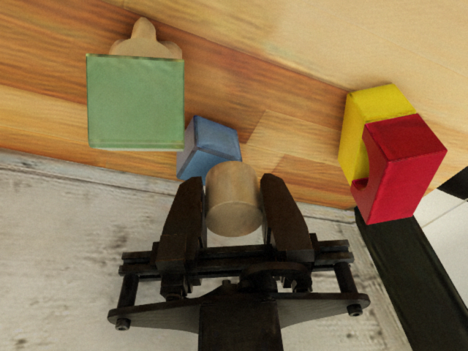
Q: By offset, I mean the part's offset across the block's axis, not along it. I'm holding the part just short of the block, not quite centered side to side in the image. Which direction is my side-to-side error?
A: Rightward.
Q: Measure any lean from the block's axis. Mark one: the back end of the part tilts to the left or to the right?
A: left
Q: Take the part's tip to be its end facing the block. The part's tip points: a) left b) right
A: b
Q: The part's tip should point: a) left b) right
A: a
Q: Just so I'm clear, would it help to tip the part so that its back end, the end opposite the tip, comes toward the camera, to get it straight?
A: No
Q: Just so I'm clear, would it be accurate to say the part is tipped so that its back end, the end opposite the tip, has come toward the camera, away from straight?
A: Yes
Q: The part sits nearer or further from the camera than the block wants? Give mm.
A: Nearer, 1.4 mm.
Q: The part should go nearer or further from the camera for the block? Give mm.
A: Further, 1.4 mm.
